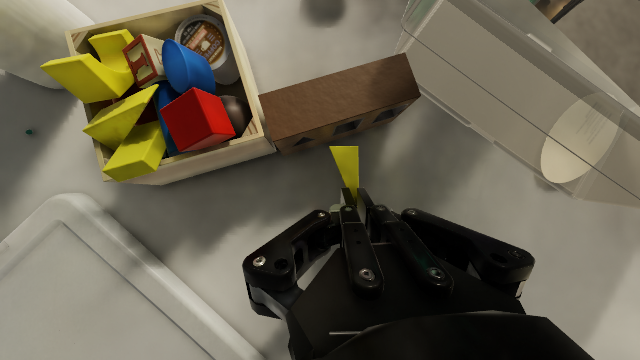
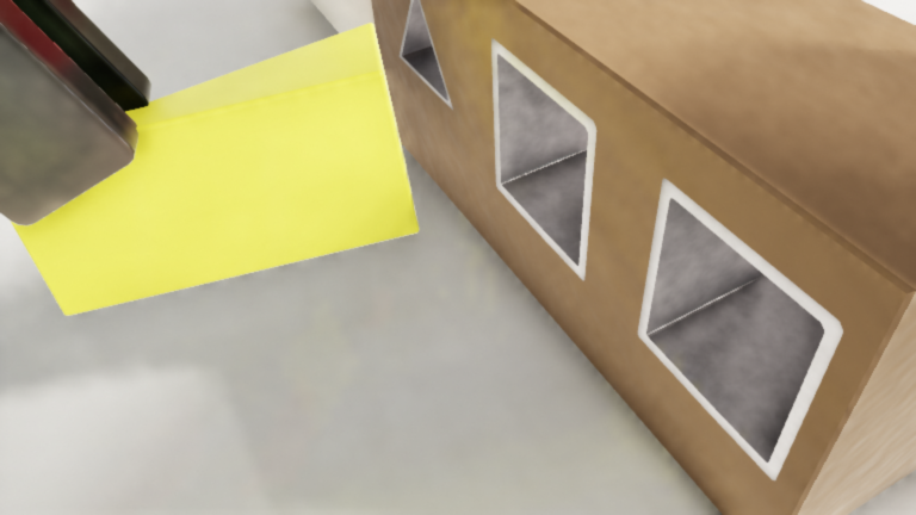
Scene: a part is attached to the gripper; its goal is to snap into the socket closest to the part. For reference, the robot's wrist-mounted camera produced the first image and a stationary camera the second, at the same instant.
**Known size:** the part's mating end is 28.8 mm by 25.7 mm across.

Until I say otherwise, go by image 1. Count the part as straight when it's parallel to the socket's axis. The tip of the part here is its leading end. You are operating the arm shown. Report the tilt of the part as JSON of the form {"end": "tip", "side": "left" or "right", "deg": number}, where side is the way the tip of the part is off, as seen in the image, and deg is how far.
{"end": "tip", "side": "right", "deg": 19}
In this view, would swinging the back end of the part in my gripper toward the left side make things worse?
Yes
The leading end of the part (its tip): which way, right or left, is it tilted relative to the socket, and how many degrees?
Right, 19°
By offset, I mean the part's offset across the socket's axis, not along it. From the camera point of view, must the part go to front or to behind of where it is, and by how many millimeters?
To behind, 12 mm
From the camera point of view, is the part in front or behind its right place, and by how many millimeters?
In front, 12 mm
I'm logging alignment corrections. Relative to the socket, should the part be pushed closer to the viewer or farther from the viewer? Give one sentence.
It should be pushed farther from the viewer.
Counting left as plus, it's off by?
9 mm
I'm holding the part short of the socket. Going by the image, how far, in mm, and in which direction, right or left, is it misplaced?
9 mm, left
